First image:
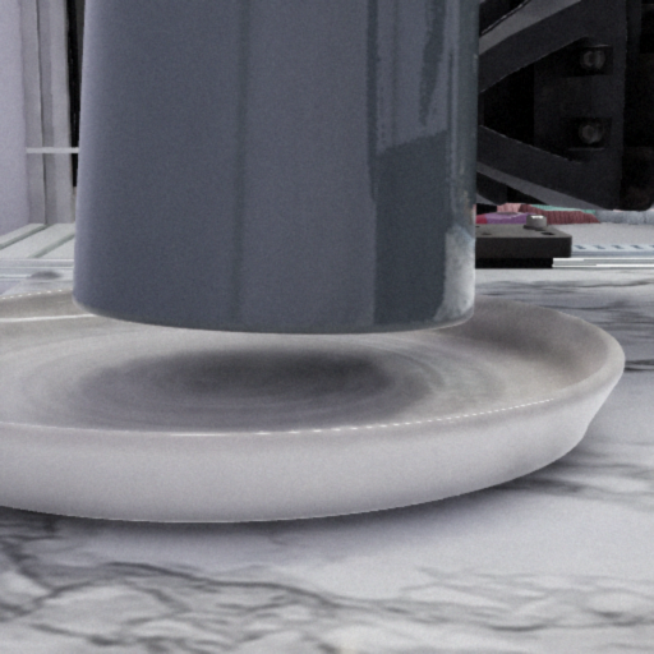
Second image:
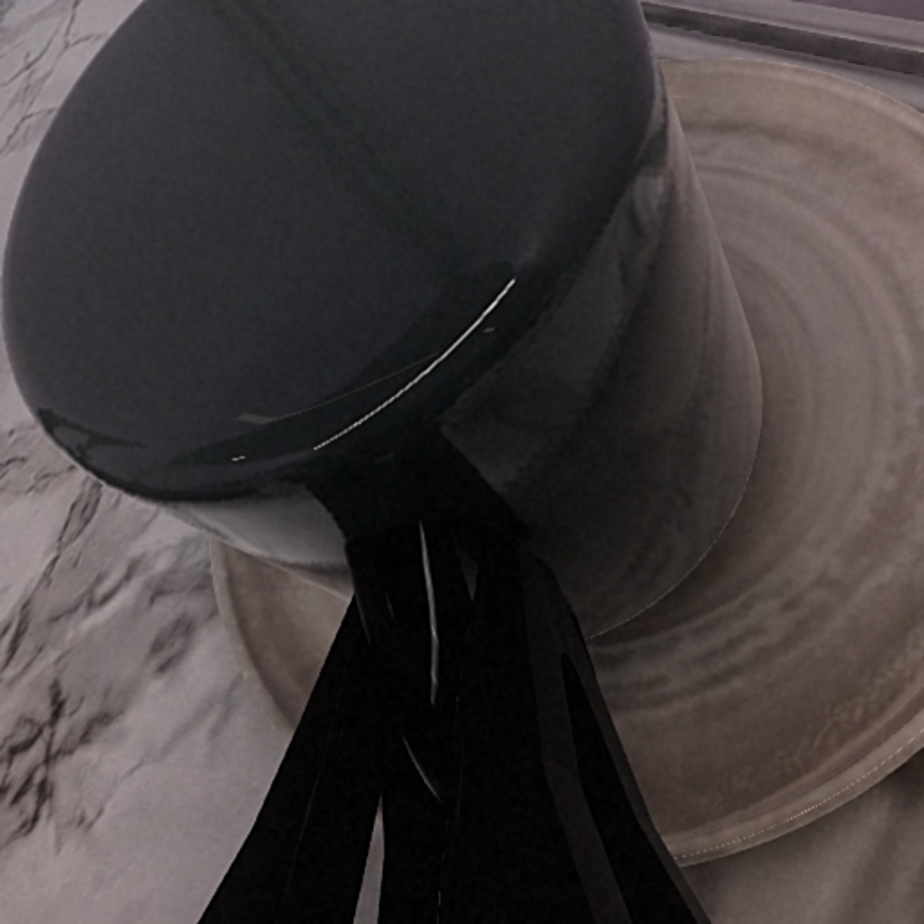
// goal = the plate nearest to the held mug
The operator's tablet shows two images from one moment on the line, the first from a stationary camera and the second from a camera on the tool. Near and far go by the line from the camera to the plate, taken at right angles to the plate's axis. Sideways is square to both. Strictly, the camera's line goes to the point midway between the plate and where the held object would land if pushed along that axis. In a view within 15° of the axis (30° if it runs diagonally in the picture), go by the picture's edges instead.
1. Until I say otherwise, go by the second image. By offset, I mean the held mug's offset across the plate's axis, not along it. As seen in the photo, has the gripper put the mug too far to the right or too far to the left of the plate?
It has put it too far to the left.
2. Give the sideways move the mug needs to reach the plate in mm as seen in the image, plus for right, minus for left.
+10 mm
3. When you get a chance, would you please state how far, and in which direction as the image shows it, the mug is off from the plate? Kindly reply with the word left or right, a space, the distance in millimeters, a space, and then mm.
left 10 mm
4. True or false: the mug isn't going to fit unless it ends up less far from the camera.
False
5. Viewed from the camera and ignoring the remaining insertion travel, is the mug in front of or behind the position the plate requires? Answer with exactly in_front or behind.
in_front
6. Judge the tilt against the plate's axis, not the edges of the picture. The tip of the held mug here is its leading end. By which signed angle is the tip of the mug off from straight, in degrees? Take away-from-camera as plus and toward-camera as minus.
+4°
